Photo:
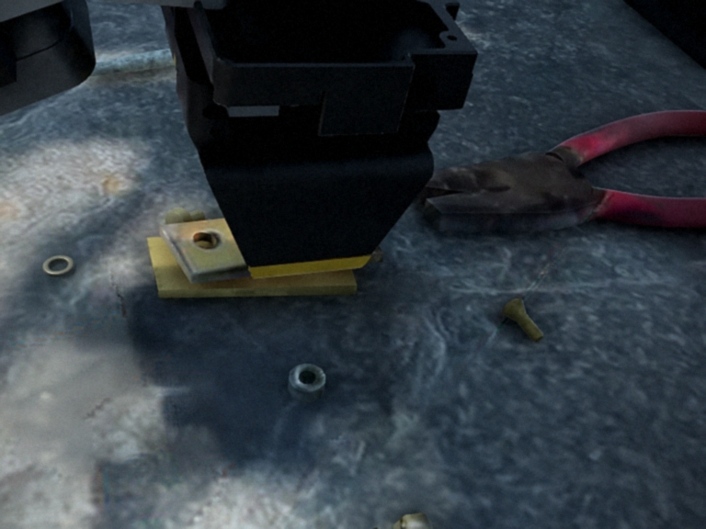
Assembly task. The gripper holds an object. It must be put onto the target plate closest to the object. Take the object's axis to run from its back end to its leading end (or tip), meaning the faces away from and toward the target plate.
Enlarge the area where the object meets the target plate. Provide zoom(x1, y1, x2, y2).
zoom(60, 60, 480, 480)
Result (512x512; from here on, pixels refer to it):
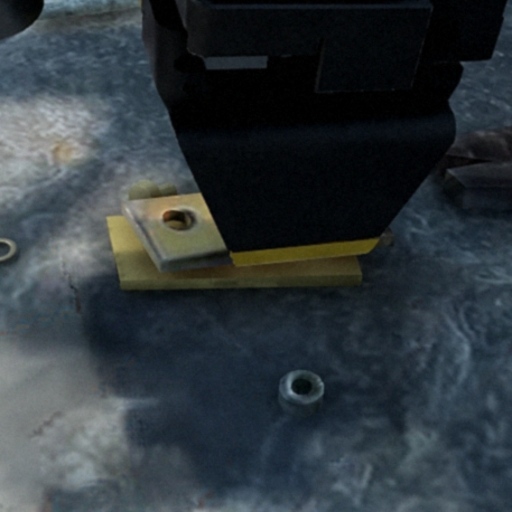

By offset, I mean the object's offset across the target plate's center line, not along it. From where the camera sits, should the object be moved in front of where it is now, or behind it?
in front

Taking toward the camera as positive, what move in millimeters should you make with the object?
1.4 mm

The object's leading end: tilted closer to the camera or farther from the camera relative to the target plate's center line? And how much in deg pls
0.3 deg closer

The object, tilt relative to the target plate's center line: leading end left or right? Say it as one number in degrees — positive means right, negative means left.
-1.2

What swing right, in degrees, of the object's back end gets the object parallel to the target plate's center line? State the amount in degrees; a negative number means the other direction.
-1.2
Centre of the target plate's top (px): (232, 244)
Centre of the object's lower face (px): (258, 228)
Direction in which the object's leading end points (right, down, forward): [-0.11, 0.75, 0.65]
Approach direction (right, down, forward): [-0.09, 0.75, 0.65]
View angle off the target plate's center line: 49.0 deg
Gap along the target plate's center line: 4.4 mm
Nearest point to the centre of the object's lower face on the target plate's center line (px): (232, 231)
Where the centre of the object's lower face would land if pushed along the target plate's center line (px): (257, 241)
